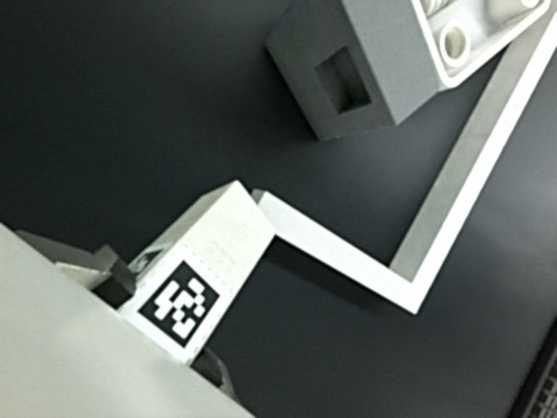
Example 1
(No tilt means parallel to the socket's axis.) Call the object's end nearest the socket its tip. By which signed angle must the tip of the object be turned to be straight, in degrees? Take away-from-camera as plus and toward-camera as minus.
-31°
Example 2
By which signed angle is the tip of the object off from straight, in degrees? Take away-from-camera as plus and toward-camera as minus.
+31°
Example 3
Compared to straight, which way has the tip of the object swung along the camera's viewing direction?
Away from the camera
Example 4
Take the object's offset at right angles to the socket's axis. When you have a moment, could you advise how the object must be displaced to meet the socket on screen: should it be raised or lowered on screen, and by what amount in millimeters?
Raised, 20.6 mm
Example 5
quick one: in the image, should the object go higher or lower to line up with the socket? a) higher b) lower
a
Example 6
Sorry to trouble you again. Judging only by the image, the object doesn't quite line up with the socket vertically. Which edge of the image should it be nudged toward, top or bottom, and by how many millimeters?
Top, 20.6 mm
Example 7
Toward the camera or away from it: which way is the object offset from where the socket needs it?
Toward
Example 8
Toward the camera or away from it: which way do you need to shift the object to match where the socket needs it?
Away
